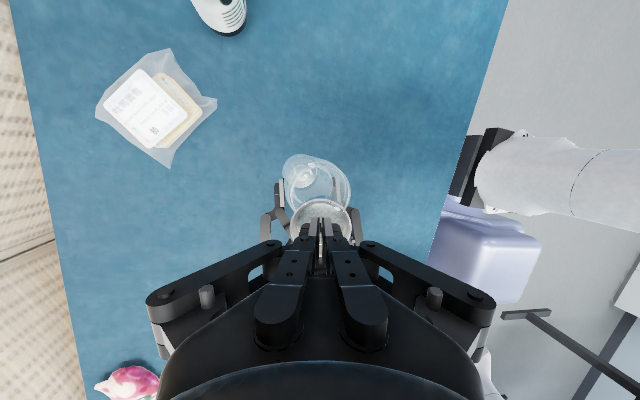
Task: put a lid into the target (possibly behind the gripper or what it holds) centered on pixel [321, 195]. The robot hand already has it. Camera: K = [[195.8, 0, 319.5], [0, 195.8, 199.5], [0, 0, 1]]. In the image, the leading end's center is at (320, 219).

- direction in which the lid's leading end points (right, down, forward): [0.01, -0.25, 0.97]
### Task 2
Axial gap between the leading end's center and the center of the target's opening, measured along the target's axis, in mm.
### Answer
Hard to tell at this size: about 0 to 18 mm. A closer look would help.
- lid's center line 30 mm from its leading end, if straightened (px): (328, 233)
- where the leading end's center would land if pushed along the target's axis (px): (317, 214)
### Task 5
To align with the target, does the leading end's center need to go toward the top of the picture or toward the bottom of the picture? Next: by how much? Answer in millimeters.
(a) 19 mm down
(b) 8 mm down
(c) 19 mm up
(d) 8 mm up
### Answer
c
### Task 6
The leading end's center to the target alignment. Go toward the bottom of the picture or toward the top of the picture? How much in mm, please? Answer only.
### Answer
up, 19 mm
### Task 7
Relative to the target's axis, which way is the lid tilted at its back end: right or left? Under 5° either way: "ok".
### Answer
left
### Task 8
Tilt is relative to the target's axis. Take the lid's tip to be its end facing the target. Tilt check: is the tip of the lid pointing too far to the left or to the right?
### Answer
right
